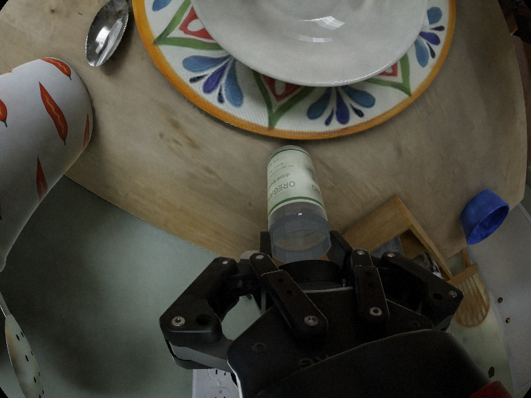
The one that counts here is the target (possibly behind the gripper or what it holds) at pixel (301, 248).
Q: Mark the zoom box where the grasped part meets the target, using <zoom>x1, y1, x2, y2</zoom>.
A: <zoom>220, 200, 360, 340</zoom>
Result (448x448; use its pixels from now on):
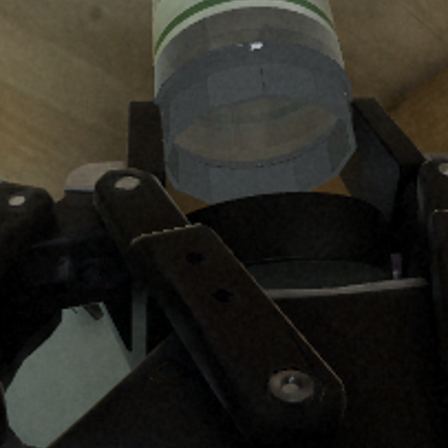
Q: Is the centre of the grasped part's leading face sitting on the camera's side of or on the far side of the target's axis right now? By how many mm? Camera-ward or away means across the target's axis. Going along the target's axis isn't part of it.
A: 6.0 mm to the far side
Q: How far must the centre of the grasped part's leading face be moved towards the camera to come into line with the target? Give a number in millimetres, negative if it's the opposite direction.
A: 6.0
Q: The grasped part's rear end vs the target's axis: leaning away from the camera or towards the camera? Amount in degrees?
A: 5 deg away
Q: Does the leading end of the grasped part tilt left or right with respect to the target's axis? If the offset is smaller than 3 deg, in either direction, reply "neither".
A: neither
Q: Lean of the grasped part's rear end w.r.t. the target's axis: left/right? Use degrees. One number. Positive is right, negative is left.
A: -1
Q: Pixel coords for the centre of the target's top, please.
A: (259, 156)
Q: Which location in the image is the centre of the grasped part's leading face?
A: (270, 241)
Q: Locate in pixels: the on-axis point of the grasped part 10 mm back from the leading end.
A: (274, 285)
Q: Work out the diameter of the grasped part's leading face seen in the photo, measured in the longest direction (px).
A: 235
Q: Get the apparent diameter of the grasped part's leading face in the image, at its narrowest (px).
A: 85
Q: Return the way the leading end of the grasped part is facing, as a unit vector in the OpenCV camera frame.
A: [-0.02, -0.75, 0.66]
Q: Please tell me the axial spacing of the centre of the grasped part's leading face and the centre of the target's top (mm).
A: 18.4
